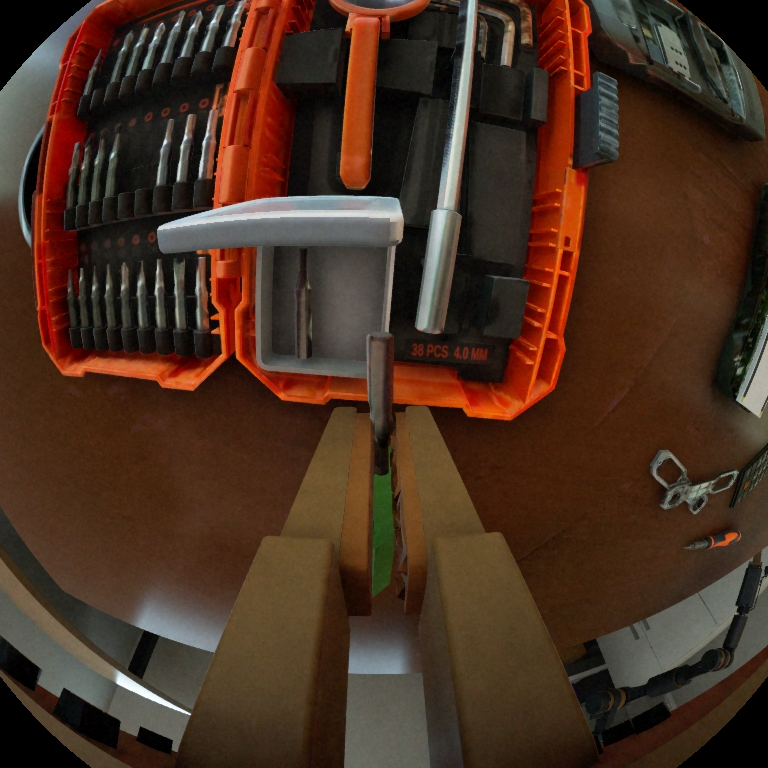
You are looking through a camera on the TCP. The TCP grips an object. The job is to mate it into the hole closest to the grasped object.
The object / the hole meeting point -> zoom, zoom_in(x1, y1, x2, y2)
zoom_in(190, 320, 530, 660)
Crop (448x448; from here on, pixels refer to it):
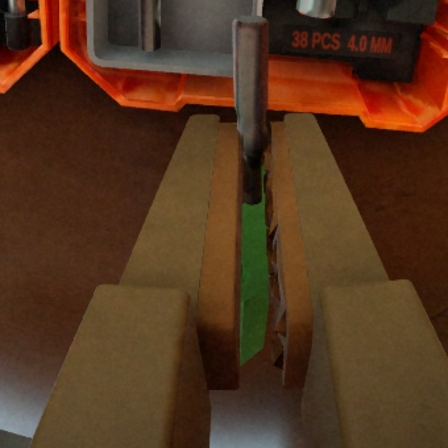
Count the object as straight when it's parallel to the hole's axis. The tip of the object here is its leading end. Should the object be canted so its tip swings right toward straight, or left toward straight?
Left
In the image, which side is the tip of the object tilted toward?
Right
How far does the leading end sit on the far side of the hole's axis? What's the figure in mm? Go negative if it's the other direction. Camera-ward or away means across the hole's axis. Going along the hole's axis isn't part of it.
-3.7
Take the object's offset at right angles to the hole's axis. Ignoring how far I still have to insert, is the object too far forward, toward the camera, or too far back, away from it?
It's too far forward.
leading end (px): (252, 200)
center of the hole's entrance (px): (234, 273)
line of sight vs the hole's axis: 42 degrees
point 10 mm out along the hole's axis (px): (235, 236)
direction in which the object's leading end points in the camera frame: [0.01, 0.92, 0.39]
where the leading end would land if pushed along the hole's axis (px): (246, 289)
